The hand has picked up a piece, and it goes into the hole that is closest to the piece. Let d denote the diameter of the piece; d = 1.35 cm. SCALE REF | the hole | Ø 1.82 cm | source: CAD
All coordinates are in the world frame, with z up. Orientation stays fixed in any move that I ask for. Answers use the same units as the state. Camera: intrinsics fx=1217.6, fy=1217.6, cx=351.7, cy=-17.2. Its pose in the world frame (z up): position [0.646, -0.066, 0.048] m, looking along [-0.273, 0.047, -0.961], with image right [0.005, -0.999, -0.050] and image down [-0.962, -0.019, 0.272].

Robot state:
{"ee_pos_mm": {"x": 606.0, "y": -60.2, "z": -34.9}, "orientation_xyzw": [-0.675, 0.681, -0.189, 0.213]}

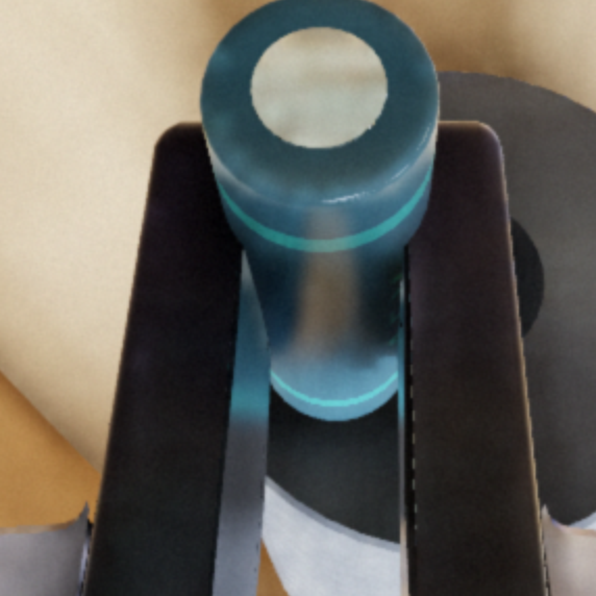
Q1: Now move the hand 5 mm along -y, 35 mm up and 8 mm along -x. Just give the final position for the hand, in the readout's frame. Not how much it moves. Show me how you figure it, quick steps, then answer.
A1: Now at {"x": 606.0, "y": -60.2, "z": -34.9}
Move by {"x": -8.0, "y": -5.0, "z": 35.0}
x: 606.0 - 8.0 = 598.0
y: -60.2 - 5.0 = -65.2
z: -34.9 + 35.0 = 0.1
So: {"x": 598.0, "y": -65.2, "z": 0.1}
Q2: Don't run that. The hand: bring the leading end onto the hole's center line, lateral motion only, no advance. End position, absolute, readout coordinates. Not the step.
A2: {"x": 610.7, "y": -70.2, "z": -41.2}
